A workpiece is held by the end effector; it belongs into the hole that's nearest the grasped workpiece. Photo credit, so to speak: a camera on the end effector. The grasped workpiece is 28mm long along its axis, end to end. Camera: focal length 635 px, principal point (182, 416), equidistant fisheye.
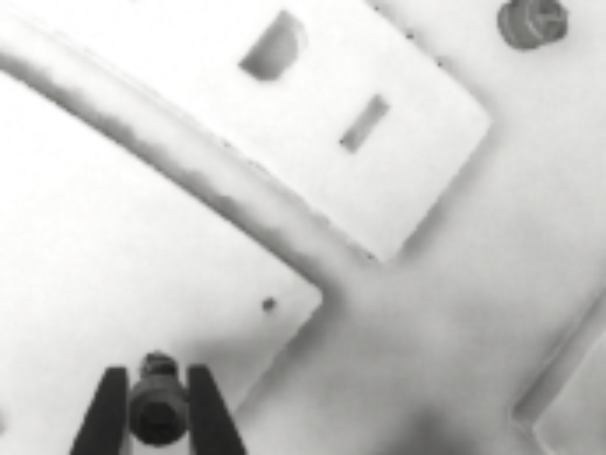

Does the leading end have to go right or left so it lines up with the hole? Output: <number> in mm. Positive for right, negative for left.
-1
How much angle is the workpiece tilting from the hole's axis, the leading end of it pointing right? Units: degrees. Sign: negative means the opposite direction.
2
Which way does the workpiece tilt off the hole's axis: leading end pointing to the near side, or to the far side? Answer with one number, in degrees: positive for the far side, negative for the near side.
-2
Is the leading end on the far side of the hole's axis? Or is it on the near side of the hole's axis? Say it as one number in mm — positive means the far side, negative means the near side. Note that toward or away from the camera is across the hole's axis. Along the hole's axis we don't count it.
-3
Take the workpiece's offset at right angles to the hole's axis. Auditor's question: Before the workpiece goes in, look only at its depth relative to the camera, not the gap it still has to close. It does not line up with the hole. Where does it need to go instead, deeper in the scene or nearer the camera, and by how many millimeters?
Deeper in the scene, 3 mm
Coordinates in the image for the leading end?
(160, 369)
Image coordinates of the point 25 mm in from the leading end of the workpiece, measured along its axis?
(158, 411)
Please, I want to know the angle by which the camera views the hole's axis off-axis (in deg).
18 degrees
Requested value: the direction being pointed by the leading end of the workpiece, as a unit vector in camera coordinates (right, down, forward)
[-0.02, -0.41, 0.91]
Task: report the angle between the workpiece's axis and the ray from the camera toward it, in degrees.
20 degrees
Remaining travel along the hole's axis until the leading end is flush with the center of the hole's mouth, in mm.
Unclear from this far: about 4 to 21 mm. A closer look would settle it.
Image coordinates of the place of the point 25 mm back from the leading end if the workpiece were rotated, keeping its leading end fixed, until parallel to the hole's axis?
(162, 407)
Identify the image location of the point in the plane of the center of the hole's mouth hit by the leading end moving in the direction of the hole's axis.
(159, 359)
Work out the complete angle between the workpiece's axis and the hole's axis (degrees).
3 degrees
